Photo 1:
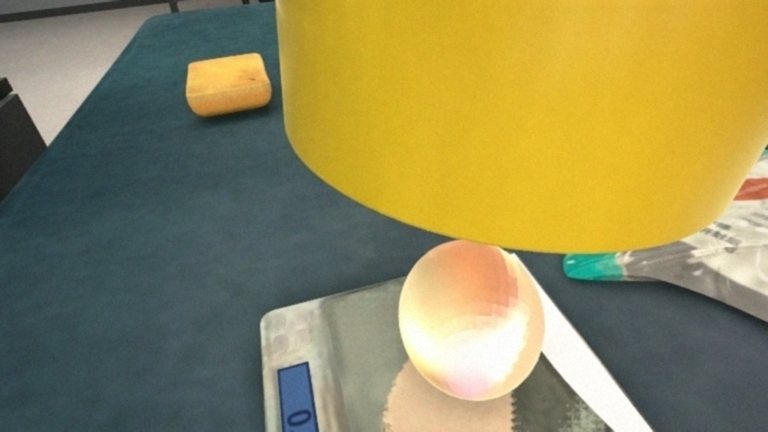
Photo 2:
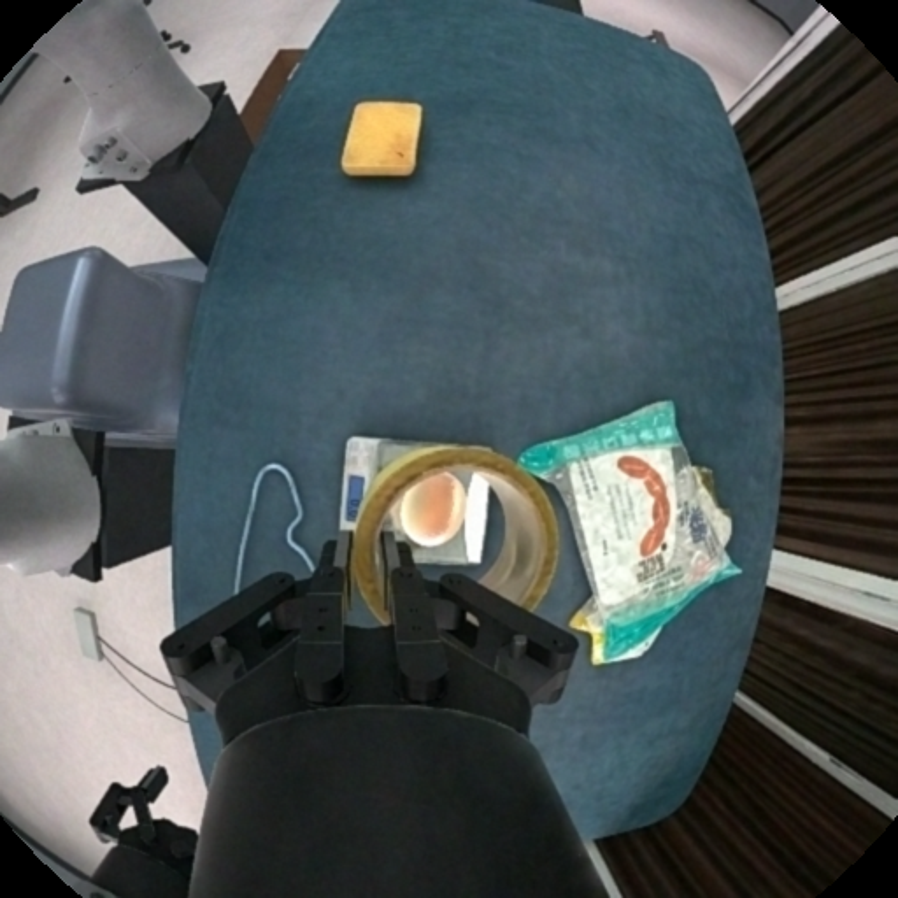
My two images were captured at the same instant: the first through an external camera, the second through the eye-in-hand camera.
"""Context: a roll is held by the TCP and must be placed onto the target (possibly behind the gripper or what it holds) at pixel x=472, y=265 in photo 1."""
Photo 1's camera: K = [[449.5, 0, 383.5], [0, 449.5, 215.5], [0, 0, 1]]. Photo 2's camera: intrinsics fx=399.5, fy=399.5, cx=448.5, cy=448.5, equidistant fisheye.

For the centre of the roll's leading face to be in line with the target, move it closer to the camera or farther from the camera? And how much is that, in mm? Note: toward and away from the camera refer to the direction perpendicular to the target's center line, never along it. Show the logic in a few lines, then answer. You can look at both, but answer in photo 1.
Leading end at (494, 121), target at (472, 265)
Gap along the axis ≈ 50.7 mm
Pushed straight on, it lands at (481, 270)
Its miss has a component of 4.5 px closer to the camera
Scale that way ≈ 2.15 px/mm
Offset = 4.5 / 2.15 = 2.1 mm
Final answer: Farther, 2.1 mm
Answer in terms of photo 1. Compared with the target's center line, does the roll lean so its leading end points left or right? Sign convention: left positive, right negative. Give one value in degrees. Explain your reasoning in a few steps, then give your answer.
Leading end at (494, 121)
20 mm back along its center line: (513, 37)
If it were straight, that would be at (501, 37)
The difference has a component of 11.1 px right
At about 4.65 px/mm, that's 11.1 / 4.65 = 2.4 mm
Its rear end leans asin(2.4 / 20) = 7° that way, so its leading end points left
Final answer: 7
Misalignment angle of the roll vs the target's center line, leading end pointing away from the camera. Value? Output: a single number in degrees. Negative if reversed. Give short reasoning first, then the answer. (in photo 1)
If it were straight, the roll would be seen about 66° from end-on
It's seen about 68° from end-on
Its rear end leans 68 - 66 = 2° farther from the camera, so its leading end points closer to the camera
Final answer: -2
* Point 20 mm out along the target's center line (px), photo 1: (476, 214)
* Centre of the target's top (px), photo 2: (434, 514)
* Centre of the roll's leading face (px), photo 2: (441, 531)
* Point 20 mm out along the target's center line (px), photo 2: (436, 518)
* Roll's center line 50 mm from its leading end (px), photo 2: (461, 554)
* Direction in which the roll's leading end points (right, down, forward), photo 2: [-0.21, -0.02, 0.98]
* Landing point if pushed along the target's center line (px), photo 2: (436, 518)
